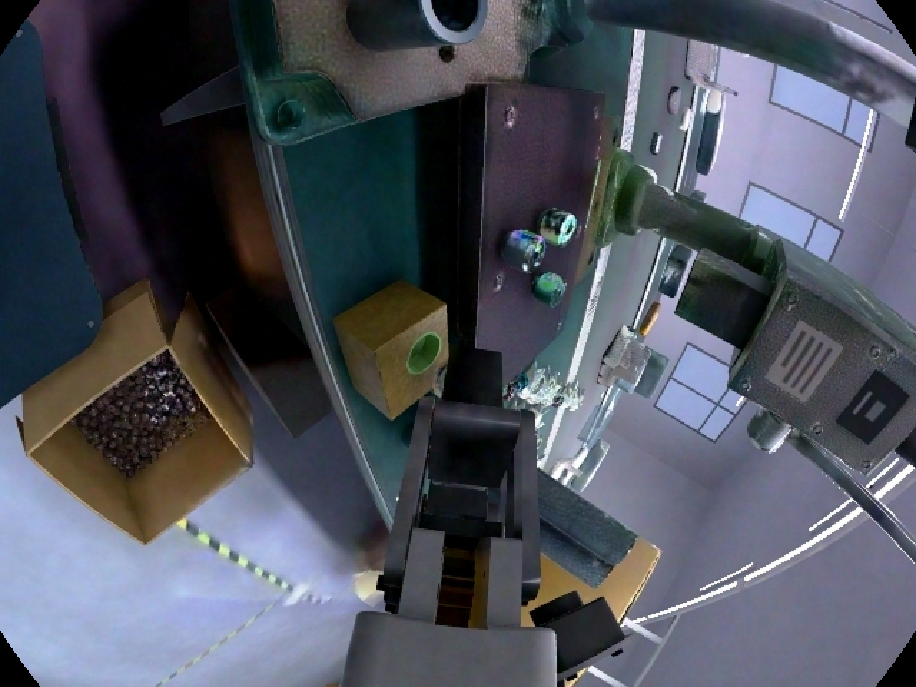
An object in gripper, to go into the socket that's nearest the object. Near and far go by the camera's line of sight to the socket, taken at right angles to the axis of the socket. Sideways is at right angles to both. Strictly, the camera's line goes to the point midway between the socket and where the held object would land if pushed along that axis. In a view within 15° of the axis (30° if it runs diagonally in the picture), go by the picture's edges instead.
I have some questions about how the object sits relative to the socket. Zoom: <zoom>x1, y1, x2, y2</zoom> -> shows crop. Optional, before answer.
<zoom>360, 290, 510, 440</zoom>
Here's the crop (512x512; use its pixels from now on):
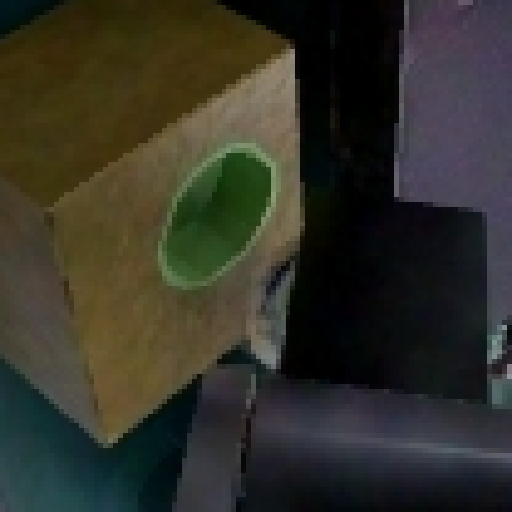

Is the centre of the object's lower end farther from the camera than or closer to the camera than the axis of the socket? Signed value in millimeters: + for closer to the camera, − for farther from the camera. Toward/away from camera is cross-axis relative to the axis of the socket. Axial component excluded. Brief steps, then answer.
Leading end at [268, 282], socket at [219, 216]
Gap along the axis ≈ 10.2 mm
Pushed straight in, it lands at [217, 246]
Its miss has a component of 15.3 px farther from the camera
Scale that way ≈ 3.87 px/mm
Offset = 15.3 / 3.87 = 4.0 mm
Answer: -4.0

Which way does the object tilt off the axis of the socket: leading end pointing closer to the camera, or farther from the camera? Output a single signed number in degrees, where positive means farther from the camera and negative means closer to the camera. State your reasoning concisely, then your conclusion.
If it were straight, the object would be seen about 60° from end-on
It's seen about 64° from end-on
Its back end leans 64 - 60 = 4° farther from the camera, so its leading end points closer to the camera
Answer: -4

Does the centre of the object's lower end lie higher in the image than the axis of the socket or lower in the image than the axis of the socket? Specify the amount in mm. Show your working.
Leading end at [268, 282], socket at [219, 216]
Gap along the axis ≈ 10.2 mm
Pushed straight in, it lands at [217, 246]
Its miss has a component of 25.8 px down in the image
Scale that way ≈ 7.08 px/mm
Offset = 25.8 / 7.08 = 3.6 mm
Answer: 3.6 mm lower
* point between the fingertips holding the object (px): [380, 309]
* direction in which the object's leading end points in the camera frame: [-0.78, -0.45, 0.44]
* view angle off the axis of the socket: 57 degrees
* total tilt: 4 degrees
